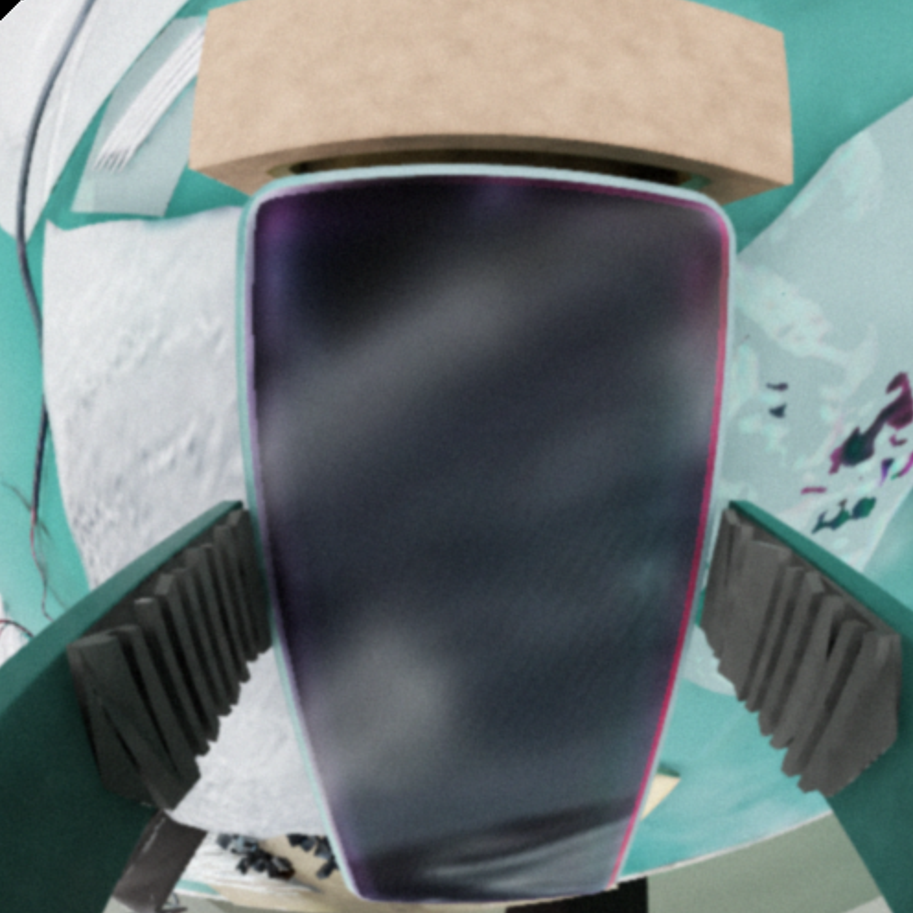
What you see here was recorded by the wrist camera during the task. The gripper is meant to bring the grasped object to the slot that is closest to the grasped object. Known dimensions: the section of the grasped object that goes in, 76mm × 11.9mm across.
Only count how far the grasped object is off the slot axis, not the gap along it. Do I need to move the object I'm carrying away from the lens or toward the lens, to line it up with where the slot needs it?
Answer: I need to move it away from the lens.
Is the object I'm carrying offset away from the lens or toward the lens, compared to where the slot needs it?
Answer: It's offset toward the lens.
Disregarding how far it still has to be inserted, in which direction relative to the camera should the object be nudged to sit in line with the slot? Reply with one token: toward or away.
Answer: away
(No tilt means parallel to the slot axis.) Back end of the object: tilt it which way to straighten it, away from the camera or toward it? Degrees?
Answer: Away from the camera, 5°
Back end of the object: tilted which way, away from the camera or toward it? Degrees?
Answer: Toward the camera, 5°
